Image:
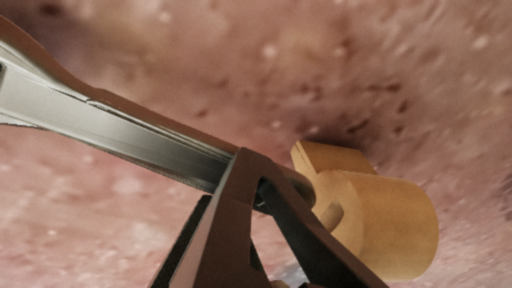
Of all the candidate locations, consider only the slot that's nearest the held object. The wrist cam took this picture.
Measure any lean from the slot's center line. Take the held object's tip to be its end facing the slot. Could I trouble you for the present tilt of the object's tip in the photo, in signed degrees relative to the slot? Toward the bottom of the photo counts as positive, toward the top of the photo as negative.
+14°
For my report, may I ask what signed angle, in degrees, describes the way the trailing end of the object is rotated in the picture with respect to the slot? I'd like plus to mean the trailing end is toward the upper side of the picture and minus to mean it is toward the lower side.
+14°
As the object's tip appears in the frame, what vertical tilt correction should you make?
Tip tilted up
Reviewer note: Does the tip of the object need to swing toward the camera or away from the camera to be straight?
The tip needs to swing 3° toward the camera.
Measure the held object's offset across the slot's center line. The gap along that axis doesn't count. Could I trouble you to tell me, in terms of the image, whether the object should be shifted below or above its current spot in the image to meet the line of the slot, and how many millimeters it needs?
Below, 7.3 mm
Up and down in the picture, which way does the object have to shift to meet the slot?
Down
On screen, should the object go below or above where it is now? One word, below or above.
below
